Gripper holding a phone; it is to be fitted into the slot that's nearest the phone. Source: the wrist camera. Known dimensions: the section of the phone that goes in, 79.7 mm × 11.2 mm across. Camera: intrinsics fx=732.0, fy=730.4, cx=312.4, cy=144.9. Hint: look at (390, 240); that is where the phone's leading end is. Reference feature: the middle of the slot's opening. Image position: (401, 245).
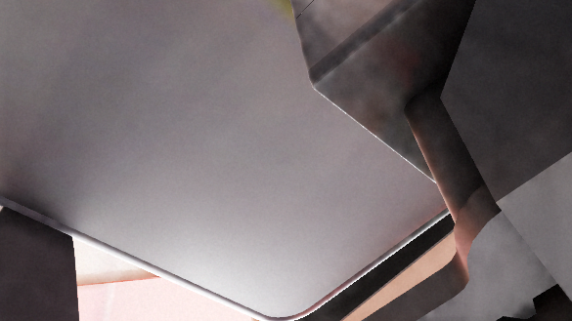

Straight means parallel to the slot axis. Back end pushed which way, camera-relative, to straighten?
Toward the camera.
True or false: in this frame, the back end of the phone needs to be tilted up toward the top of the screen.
False
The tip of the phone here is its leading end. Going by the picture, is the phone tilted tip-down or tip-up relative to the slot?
tip-down
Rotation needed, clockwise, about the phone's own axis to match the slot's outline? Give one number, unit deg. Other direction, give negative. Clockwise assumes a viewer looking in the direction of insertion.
-3
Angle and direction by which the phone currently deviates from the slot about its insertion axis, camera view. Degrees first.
3° clockwise
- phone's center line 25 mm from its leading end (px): (331, 202)
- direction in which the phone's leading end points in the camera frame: [0.65, 0.45, 0.61]
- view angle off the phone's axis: 43°
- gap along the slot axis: 4.6 mm
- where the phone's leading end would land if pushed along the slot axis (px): (400, 245)
